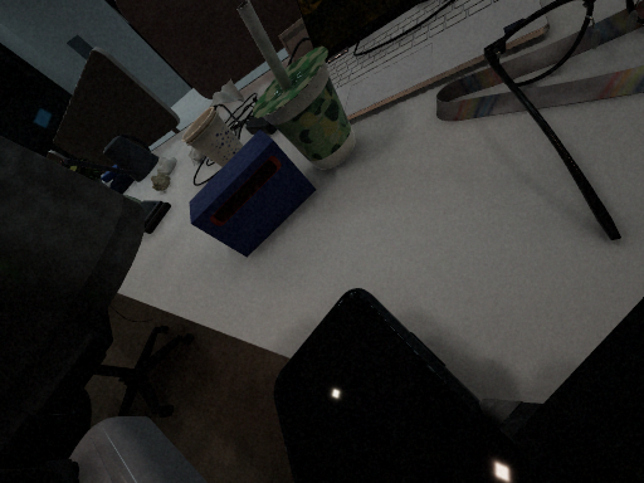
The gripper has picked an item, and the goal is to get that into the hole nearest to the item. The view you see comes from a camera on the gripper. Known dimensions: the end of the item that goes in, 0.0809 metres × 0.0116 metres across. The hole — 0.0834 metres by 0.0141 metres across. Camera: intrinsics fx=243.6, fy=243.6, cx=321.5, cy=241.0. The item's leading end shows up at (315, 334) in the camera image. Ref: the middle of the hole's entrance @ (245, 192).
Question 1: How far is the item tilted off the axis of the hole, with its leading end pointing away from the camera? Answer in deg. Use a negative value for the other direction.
+12
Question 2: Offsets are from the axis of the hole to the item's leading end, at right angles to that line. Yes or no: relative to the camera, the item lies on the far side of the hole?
Yes
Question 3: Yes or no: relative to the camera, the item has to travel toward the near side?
Yes
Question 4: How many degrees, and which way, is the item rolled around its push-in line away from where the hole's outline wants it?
5° counterclockwise.
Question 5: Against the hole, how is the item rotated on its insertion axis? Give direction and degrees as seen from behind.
Anticlockwise 5°
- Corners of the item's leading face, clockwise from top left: (345, 287), (356, 294), (287, 378), (275, 374)
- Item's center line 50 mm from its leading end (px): (359, 416)
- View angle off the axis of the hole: 25°
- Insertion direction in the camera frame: [-0.43, -0.53, 0.73]
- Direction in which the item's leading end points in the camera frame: [-0.39, -0.37, 0.84]
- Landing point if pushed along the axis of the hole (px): (253, 210)
